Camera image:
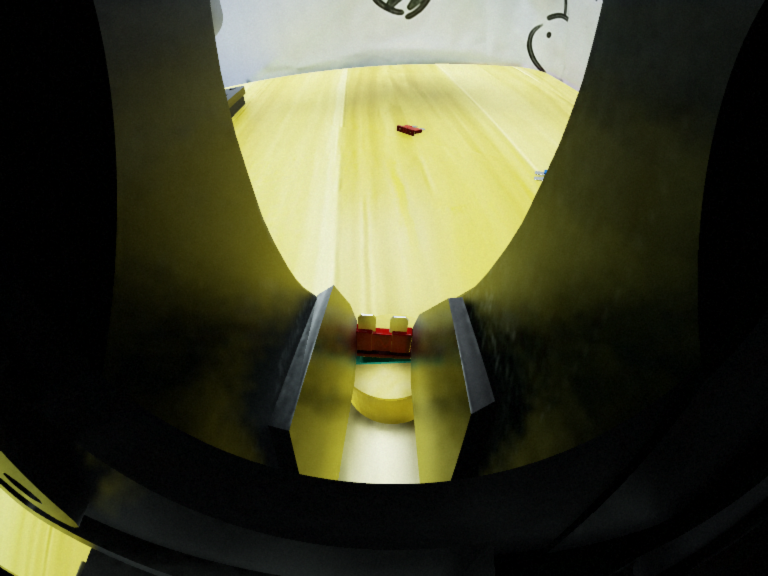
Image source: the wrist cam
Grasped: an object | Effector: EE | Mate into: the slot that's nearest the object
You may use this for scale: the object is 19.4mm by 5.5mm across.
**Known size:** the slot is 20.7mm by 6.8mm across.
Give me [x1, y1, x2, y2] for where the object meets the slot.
[300, 270, 440, 410]
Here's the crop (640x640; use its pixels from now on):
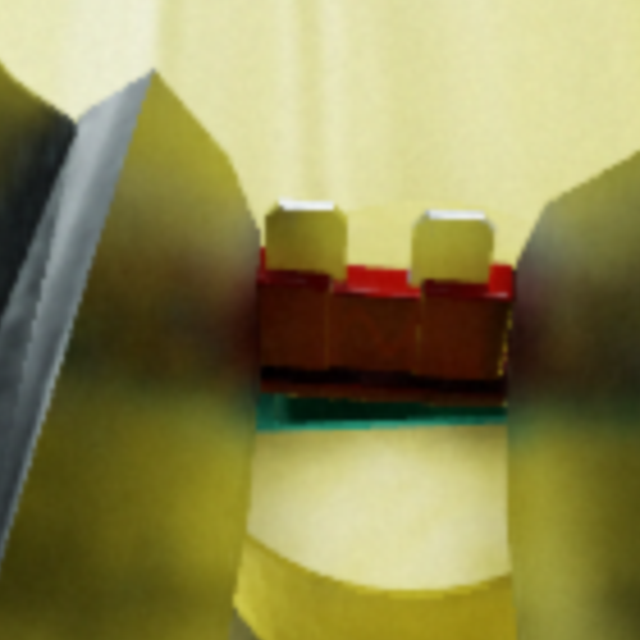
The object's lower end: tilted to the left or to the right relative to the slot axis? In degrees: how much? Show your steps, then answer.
Lower end at [371, 369]
10 mm back along its center line: [376, 293]
If it were straight, that would be at [363, 284]
The difference has a component of 12.3 px to the right
At about 15.07 px/mm, that's 12.3 / 15.07 = 0.8 mm
Its back end leans asin(0.8 / 10) = 5° that way, so its lower end points to the left
Answer: left, 5°
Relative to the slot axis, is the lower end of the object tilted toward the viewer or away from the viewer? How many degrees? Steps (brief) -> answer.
If it were straight, the object would be seen about 35° from end-on
It's seen about 31° from end-on
Its back end leans 35 - 31 = 4° toward the viewer, so its lower end points away from the viewer
Answer: away, 4°
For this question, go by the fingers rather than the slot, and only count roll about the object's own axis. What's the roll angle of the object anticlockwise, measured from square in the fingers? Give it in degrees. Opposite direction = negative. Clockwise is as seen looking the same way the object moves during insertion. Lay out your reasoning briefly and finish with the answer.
Across its lower end, its midline runs from [235, 360] to [507, 378]
Square in the fingers, that would run from [235, 362] to [507, 376]
So it's rolled about 1° clockwise
Answer: -1
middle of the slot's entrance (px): [417, 379]
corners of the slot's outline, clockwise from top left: [275, 346], [557, 335], [564, 412], [273, 424]
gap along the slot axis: 1.9 mm
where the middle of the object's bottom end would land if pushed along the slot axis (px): [372, 384]
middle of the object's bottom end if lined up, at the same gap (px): [416, 365]
